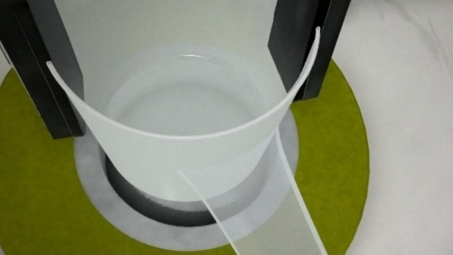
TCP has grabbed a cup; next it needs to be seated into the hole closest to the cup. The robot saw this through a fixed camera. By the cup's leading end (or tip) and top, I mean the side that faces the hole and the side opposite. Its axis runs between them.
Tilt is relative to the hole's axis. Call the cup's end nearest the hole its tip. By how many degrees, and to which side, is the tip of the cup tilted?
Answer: 2.8° to the right

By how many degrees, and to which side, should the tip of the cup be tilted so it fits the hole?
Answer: 2.8° to the left

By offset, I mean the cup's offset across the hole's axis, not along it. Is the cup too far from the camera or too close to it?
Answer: Too far from the camera, by 1.7 mm.

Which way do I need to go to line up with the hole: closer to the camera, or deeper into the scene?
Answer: Closer to the camera.

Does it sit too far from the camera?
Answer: Yes.

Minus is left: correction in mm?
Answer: 1.5 mm

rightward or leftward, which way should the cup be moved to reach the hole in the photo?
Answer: rightward

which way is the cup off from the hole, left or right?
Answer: left
